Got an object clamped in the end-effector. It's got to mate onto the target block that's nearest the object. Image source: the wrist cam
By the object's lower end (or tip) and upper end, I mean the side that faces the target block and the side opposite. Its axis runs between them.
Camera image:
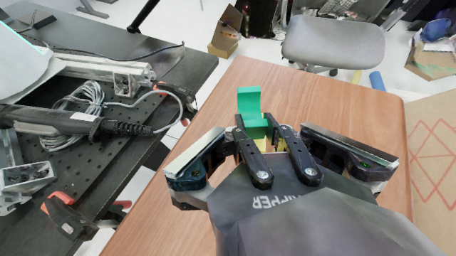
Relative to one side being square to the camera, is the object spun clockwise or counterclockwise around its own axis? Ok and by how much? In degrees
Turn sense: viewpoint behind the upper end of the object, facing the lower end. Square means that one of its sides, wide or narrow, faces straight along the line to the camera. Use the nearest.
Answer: 13° counterclockwise
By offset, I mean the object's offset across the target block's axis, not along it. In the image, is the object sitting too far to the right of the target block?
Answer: No
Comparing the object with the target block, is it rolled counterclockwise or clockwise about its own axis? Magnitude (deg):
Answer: 10° counterclockwise
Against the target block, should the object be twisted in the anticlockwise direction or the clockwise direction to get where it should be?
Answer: clockwise
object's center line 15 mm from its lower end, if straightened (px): [250, 113]
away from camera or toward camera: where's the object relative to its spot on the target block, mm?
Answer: away from camera, 4.4 mm
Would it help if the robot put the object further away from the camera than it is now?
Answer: No
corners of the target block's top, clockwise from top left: [246, 111], [266, 113], [266, 151], [243, 149]
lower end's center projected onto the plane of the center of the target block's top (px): [248, 125]
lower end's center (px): [249, 119]
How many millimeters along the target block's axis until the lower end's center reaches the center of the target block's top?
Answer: Can't tell exactly from this far: roughly 9 to 31 mm. A closer look would help.
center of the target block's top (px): [255, 130]
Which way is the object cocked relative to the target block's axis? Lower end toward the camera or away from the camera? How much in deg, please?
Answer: 2° toward
